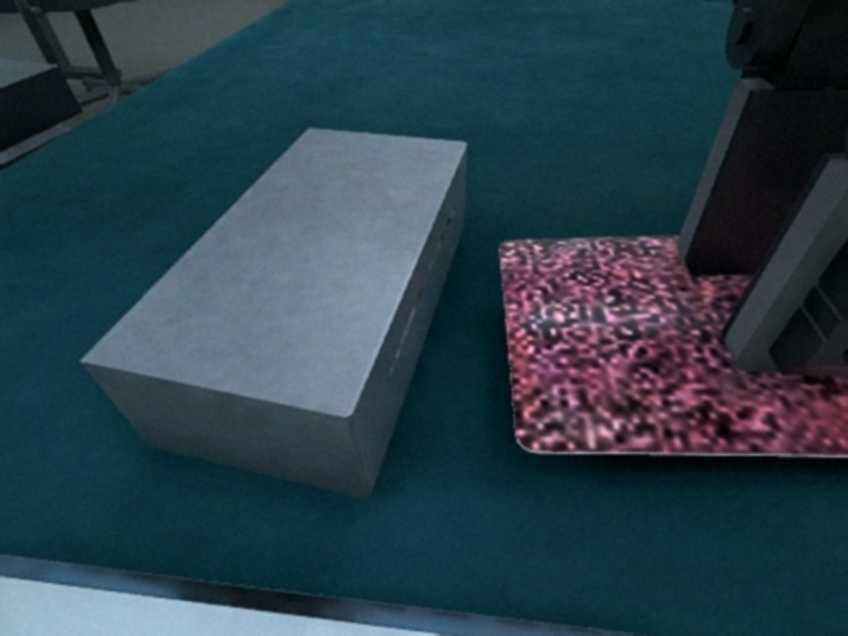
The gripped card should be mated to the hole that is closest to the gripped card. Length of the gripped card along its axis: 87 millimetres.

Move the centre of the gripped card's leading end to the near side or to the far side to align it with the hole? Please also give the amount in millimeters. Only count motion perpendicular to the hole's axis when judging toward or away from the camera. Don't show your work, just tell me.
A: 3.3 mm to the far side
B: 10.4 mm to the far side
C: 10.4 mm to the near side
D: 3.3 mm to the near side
A
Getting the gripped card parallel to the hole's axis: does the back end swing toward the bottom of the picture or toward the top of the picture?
down
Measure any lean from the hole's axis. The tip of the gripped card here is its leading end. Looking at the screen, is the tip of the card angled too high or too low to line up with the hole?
Too low
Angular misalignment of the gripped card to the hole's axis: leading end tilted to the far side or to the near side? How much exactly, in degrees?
near side, 6 degrees
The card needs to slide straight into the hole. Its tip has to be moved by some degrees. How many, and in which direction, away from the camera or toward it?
6 degrees, away from the camera.
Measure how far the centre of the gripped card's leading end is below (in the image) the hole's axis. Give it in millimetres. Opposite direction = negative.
7.2
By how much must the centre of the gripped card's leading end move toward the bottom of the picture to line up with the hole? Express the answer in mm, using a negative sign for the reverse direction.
-7.2
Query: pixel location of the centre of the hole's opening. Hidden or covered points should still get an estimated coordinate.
(427, 273)
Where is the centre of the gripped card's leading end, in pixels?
(505, 321)
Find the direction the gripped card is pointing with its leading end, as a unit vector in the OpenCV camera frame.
[-1.00, 0.01, 0.09]
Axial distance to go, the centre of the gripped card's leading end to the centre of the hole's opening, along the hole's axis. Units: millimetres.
17.9 mm
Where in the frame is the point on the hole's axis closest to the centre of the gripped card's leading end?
(511, 286)
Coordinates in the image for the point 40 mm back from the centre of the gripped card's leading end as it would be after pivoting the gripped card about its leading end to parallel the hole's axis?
(723, 356)
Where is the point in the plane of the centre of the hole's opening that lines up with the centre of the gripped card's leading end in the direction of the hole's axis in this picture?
(419, 307)
